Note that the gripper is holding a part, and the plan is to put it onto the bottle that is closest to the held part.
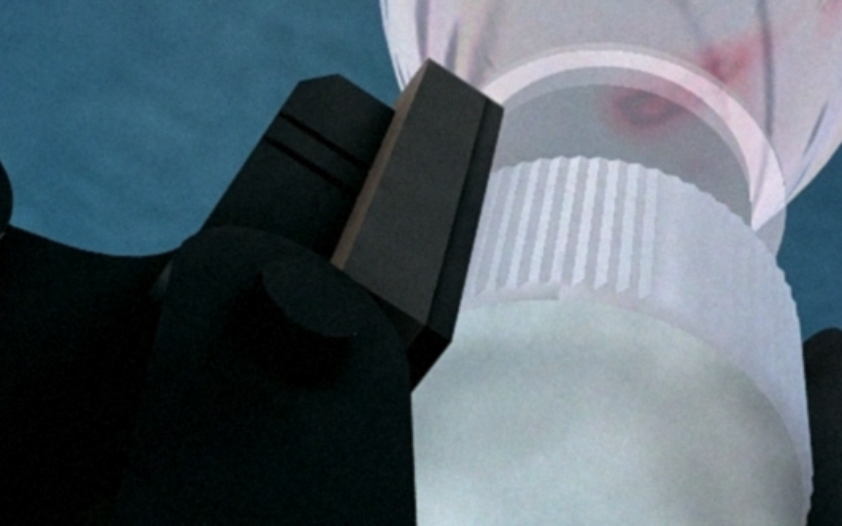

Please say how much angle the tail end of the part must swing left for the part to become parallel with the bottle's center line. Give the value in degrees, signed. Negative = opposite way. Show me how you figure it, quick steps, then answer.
Leading end at (585, 338)
10 mm back along its center line: (575, 420)
If it were straight, that would be at (573, 425)
The difference has a component of 0.6 px right
At about 13.97 px/mm, that's 0.6 / 13.97 = 0.0 mm
Its tail end leans asin(0.0 / 10) = 0° that way
So: 0
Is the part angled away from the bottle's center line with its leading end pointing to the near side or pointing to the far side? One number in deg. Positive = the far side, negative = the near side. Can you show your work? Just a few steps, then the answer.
Leading end at (585, 338)
10 mm back along its center line: (575, 420)
If it were straight, that would be at (573, 425)
The difference has a component of 4.8 px to the near side
At about 10.47 px/mm, that's 4.8 / 10.47 = 0.5 mm
Its tail end leans asin(0.5 / 10) = 3° that way, so its leading end points to the far side
So: 3
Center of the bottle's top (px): (603, 212)
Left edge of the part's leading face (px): (380, 309)
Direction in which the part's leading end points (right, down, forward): [0.15, -0.46, 0.87]
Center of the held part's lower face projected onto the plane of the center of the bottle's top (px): (601, 212)
